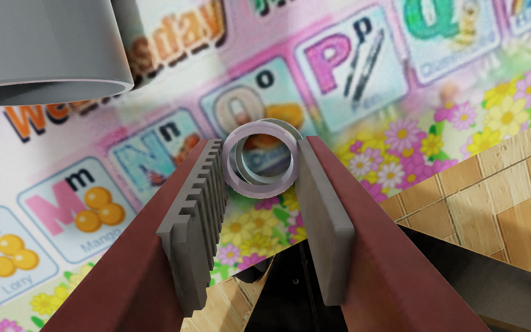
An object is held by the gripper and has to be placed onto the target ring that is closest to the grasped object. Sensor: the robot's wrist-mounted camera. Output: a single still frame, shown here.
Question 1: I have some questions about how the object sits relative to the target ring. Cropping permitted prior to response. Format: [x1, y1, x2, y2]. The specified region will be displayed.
[150, 60, 340, 250]
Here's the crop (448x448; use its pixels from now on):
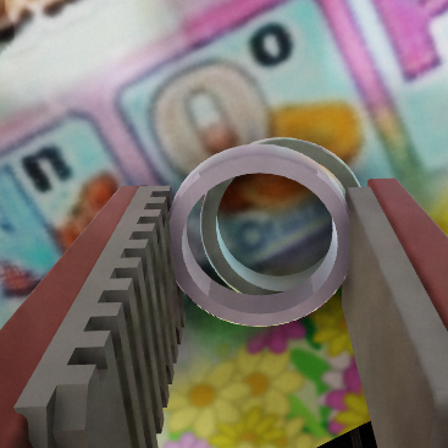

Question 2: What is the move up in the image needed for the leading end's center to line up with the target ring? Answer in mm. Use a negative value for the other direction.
-0.2

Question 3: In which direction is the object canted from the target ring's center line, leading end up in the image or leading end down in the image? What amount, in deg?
Up, 13°

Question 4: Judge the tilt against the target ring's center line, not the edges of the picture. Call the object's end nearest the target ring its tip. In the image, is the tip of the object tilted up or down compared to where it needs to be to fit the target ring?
up

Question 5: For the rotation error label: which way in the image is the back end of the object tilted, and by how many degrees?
Left, 3°

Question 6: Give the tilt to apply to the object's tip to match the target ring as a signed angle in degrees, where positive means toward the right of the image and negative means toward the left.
-3°

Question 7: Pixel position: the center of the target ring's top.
[285, 225]

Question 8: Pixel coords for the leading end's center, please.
[259, 232]

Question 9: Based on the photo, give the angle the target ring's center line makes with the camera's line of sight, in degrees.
12°

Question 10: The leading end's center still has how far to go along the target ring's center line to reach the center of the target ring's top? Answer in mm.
Can't tell exactly from nearly end-on: about 0 to 8 mm. A side view would settle it.

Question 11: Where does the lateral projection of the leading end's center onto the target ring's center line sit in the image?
[289, 233]

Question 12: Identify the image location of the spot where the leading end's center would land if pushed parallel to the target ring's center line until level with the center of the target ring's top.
[257, 224]

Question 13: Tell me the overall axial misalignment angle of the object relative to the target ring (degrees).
13°
